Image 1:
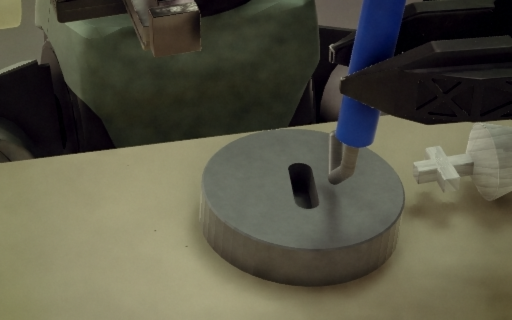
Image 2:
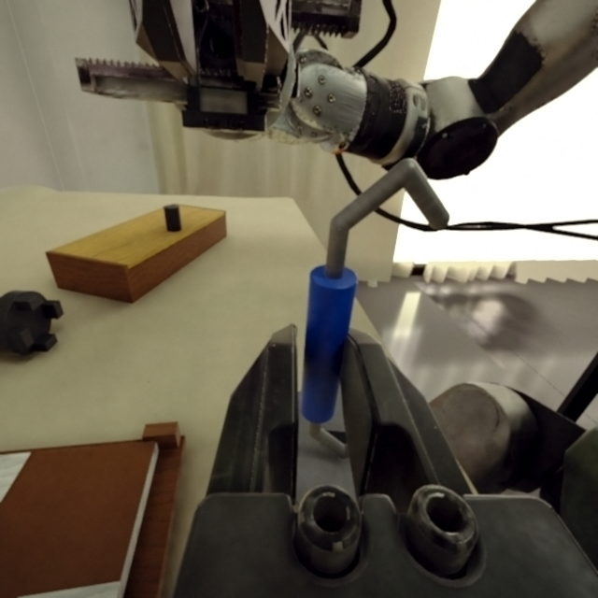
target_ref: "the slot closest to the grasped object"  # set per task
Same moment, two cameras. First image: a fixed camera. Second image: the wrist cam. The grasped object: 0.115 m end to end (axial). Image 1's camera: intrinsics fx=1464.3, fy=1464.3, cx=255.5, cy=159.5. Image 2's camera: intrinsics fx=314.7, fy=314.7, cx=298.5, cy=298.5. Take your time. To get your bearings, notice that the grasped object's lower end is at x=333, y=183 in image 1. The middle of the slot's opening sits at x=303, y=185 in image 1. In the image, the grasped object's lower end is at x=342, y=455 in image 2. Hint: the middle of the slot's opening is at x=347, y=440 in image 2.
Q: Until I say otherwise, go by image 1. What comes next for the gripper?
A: Swing the grasped object's top 4° left, pivoting on its bottom. Shift the grasped object 10.3 mm left. Then slide it straight in.
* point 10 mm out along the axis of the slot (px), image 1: x=306, y=162
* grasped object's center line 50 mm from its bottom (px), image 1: x=359, y=62
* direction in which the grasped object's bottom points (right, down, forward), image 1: [-0.14, 0.80, 0.58]
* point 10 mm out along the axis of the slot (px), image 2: x=350, y=425
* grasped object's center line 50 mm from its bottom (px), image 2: x=361, y=371
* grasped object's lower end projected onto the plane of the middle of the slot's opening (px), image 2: x=341, y=460
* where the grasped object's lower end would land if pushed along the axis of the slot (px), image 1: x=332, y=190
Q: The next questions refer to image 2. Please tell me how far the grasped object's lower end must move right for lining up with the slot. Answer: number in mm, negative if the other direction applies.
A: 0.4
